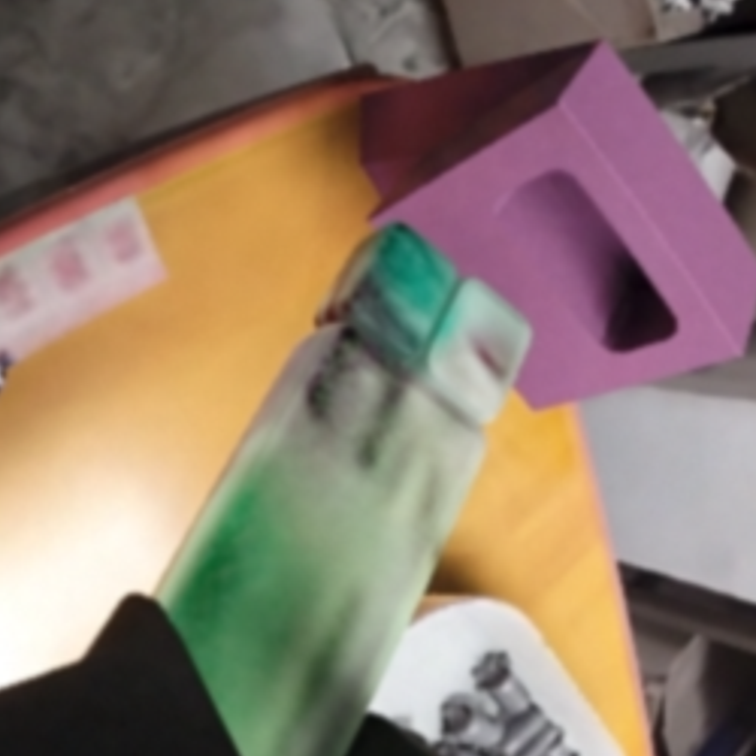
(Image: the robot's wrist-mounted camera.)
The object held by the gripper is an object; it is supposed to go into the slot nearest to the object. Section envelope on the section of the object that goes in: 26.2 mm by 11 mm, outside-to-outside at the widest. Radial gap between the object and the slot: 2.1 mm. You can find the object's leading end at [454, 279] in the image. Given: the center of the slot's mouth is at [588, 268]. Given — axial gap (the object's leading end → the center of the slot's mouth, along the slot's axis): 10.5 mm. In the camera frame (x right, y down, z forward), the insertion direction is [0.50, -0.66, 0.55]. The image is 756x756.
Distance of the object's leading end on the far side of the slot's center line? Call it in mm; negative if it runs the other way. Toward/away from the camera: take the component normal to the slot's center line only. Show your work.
Leading end at [454, 279], slot at [588, 268]
Gap along the axis ≈ 10.5 mm
Pushed straight in, it lands at [485, 235]
Its miss has a component of 26.8 px away from the camera
Scale that way ≈ 5.11 px/mm
Offset = 26.8 / 5.11 = 5.2 mm
Answer: +5.2
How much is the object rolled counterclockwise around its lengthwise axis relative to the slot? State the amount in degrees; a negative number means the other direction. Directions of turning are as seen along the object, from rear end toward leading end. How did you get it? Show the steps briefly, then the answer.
Across its leading end, its midline runs from [385, 222] to [518, 332]
Matched to the slot, that would run from [388, 221] to [514, 333]
So it's rolled about 3° counterclockwise
Answer: +3
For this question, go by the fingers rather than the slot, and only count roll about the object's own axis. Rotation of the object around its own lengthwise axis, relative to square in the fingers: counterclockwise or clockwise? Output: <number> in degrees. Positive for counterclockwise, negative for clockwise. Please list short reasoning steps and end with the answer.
Across its leading end, its midline runs from [385, 222] to [518, 332]
Square in the fingers, that would run from [383, 224] to [520, 331]
So it's rolled about 3° clockwise
Answer: -3
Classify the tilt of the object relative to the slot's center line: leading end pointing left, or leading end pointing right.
Left
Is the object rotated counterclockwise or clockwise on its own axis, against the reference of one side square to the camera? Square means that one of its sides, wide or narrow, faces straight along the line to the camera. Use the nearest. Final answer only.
Clockwise
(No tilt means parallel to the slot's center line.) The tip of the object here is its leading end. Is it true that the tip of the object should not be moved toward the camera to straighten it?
Yes
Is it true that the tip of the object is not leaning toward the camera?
No
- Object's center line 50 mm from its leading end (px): [283, 616]
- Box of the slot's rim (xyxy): [484, 162, 689, 358]
